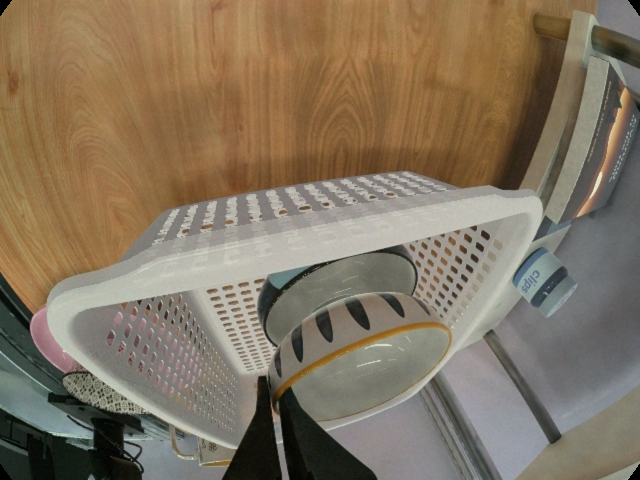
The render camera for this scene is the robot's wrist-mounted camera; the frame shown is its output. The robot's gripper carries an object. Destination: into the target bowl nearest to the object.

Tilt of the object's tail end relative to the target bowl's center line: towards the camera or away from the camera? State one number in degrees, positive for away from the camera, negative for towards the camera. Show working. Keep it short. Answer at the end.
If it were straight, the object would be seen about 61° from end-on
It's seen about 56° from end-on
Its tail end leans 61 - 56 = 5° towards the camera, so its leading end points away from the camera
So: -5
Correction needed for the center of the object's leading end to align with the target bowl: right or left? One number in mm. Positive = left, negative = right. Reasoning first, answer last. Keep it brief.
Leading end at (339, 319), target bowl at (346, 312)
Gap along the axis ≈ 3.2 mm
Pushed straight in, it lands at (337, 316)
Its miss has a component of 8.8 px left
Scale that way ≈ 1.45 px/mm
Offset = 8.8 / 1.45 = 6.1 mm
So: -6.1
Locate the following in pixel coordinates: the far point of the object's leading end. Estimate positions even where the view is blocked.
(347, 336)
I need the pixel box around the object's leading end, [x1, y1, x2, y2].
[302, 293, 374, 341]
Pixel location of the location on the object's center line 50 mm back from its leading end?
(367, 382)
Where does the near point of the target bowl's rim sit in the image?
(325, 264)
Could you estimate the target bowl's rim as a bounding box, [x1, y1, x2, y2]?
[267, 253, 415, 353]
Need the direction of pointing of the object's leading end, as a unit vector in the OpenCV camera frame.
[-0.28, -0.56, 0.78]
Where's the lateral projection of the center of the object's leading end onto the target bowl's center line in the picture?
(347, 316)
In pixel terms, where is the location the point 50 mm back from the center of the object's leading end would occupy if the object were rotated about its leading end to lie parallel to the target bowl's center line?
(368, 384)
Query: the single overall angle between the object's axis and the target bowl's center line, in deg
4°
